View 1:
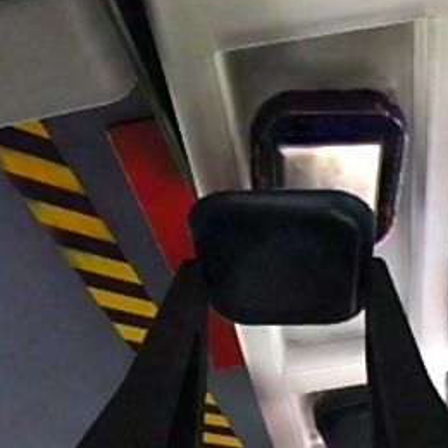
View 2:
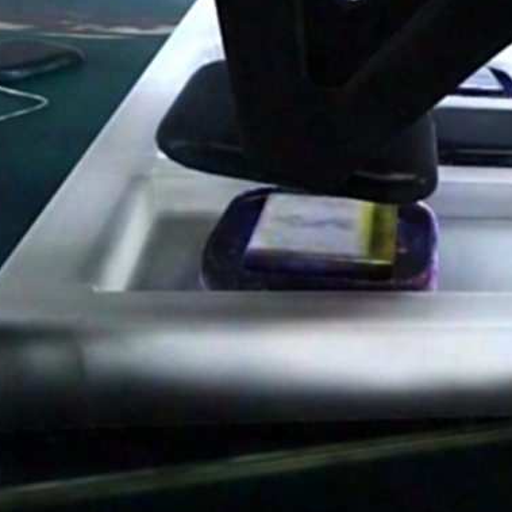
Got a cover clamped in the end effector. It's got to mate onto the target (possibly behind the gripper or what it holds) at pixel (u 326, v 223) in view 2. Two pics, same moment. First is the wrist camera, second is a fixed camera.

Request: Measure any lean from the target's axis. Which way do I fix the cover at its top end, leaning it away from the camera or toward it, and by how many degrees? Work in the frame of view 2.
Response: Away from the camera, 7°
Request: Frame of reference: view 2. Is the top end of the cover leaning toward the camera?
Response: Yes
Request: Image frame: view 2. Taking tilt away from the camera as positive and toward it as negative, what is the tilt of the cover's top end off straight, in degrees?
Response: -7°
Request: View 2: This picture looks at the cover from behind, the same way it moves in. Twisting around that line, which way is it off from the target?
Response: Counterclockwise.
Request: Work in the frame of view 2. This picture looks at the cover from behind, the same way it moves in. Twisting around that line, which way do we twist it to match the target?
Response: Clockwise.
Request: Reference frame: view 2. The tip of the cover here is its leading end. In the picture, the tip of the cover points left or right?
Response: left
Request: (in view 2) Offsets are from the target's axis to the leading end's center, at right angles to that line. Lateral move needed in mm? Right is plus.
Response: 3.7 mm
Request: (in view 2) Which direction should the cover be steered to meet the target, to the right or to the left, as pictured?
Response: It should be steered to the right.
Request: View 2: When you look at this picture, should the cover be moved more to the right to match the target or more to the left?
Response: right
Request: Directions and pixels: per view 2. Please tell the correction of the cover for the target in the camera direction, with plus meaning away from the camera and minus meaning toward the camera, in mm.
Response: +12.6 mm
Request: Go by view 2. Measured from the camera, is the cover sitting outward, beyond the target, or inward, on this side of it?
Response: Inward
